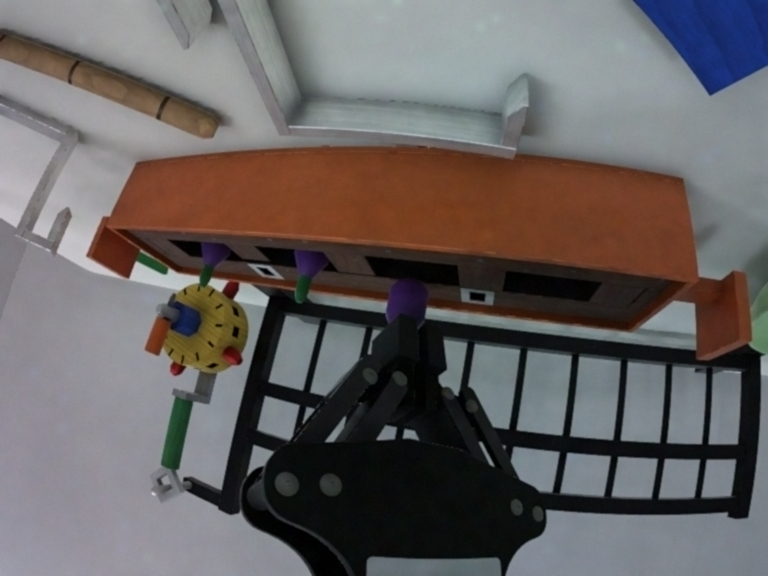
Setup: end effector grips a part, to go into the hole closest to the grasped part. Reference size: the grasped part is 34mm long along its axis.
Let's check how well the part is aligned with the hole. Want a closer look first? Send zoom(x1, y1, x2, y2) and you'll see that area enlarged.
zoom(320, 190, 510, 380)
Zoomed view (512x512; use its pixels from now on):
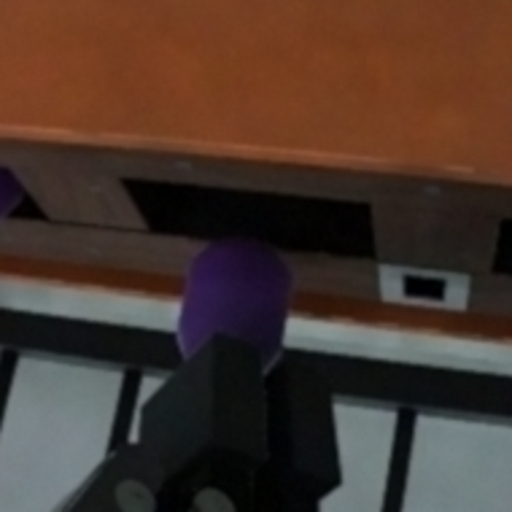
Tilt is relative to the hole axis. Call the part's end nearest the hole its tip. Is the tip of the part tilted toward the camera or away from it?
away
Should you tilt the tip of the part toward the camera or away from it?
toward
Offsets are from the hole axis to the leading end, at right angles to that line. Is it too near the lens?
No
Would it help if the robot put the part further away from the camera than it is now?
No
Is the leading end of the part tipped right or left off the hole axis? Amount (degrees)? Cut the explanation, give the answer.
0.2° left
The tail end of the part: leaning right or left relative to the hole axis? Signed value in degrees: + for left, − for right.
-0.2
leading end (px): (246, 253)
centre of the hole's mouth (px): (249, 220)
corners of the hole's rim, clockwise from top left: (109, 175), (372, 202), (378, 262), (146, 235)
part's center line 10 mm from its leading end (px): (234, 315)
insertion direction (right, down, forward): [0.20, -0.93, 0.32]
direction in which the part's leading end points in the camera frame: [0.20, -0.88, 0.43]
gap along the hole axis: 0.0039 m
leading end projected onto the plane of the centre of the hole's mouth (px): (250, 228)
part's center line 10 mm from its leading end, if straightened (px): (233, 318)
